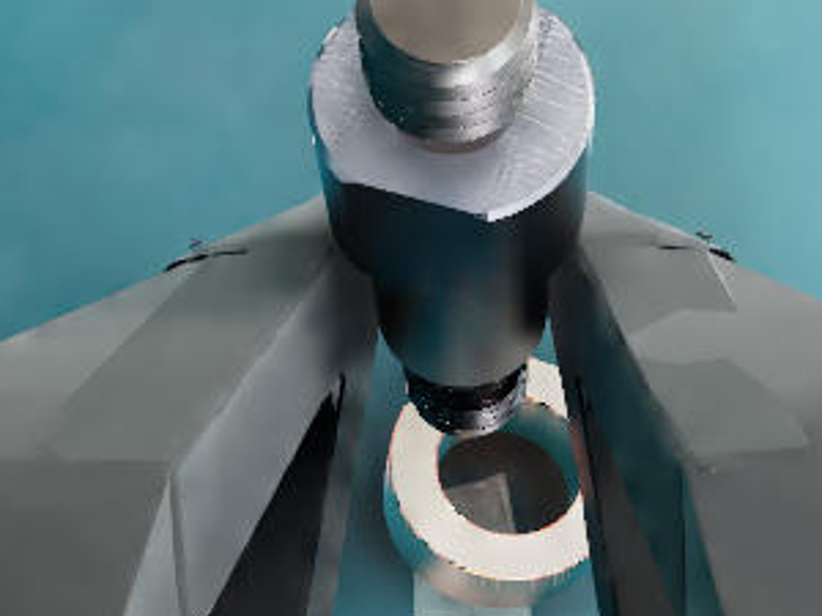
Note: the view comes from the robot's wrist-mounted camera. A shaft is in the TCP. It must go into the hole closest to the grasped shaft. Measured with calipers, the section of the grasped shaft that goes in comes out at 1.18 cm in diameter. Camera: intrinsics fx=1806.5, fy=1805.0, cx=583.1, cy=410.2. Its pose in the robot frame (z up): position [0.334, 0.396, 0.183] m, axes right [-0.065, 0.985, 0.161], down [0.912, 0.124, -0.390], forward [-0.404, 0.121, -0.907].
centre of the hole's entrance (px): [510, 464]
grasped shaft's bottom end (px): [468, 388]
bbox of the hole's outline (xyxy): [436, 395, 584, 534]
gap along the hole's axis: 11.1 mm
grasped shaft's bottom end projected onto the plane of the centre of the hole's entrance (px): [457, 431]

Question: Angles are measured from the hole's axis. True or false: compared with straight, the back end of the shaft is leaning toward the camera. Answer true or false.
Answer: true

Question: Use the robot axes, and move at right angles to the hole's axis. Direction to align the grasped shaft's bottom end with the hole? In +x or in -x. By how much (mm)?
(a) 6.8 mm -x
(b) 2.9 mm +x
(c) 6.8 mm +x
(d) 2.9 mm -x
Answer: b

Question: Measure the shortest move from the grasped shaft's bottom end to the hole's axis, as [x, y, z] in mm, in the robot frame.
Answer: [2.9, 5.8, 0.0]

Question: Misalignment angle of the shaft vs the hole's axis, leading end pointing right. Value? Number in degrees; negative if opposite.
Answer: 6

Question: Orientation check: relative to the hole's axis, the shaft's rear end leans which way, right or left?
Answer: left

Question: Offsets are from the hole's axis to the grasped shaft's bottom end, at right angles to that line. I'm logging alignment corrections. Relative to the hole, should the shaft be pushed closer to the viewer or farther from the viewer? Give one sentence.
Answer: It should be pushed closer to the viewer.

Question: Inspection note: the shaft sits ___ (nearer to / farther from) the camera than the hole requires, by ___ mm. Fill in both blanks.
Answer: Farther from, 1.8 mm

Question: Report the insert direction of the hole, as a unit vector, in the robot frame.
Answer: [0.00, 0.00, -1.00]

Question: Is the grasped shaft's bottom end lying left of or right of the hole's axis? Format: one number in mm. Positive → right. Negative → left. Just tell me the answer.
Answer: -6.2

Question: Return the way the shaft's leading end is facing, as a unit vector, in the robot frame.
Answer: [-0.05, 0.12, -0.99]
